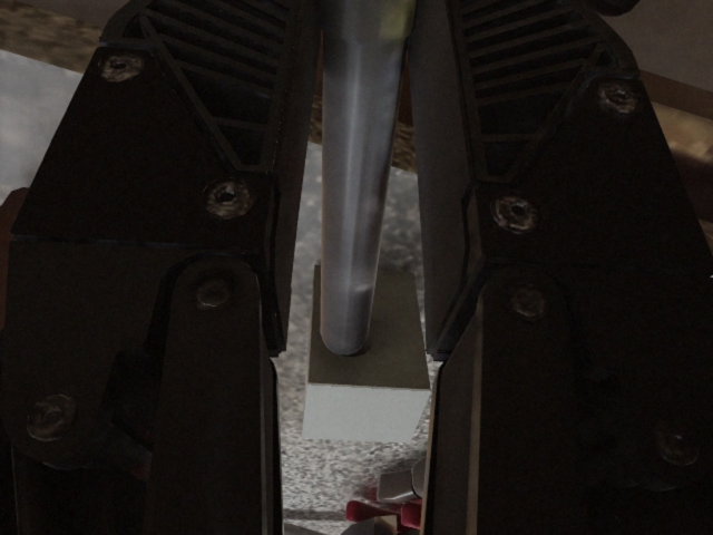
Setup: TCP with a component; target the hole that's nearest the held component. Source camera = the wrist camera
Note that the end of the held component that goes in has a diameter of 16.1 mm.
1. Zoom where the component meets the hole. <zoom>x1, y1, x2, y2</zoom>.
<zoom>200, 170, 430, 400</zoom>
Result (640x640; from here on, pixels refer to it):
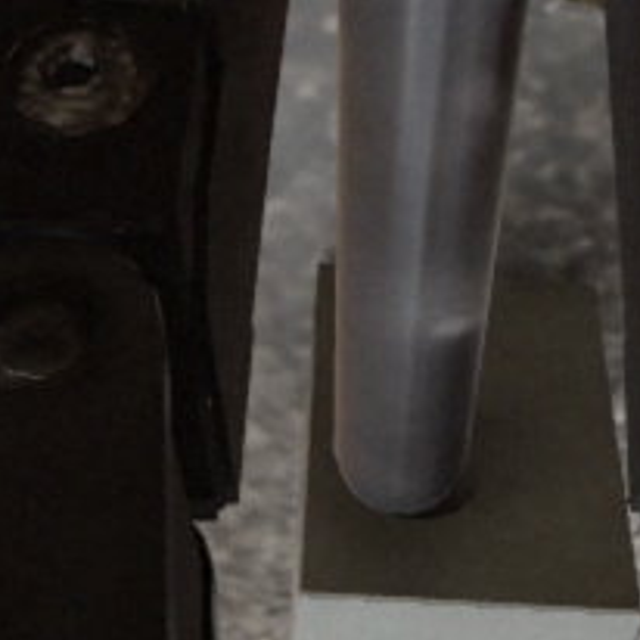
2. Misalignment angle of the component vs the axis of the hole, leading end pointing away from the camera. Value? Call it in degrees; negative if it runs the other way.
1
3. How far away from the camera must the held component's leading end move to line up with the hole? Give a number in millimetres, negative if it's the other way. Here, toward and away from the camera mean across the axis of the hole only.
6.6
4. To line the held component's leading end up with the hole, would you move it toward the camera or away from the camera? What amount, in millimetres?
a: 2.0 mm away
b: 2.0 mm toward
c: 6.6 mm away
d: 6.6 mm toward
c
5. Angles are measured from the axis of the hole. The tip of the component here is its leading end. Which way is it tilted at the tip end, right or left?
right
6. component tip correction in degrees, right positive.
-4
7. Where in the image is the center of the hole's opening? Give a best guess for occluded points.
[415, 461]
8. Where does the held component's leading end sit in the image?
[400, 466]
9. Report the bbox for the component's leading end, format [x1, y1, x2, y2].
[339, 419, 460, 516]
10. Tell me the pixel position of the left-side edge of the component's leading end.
[339, 458]
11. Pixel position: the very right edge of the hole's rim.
[486, 474]
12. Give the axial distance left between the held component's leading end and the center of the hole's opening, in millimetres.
6.5
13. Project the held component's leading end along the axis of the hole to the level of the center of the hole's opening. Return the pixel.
[394, 500]
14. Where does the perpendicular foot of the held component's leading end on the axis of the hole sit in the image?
[421, 427]
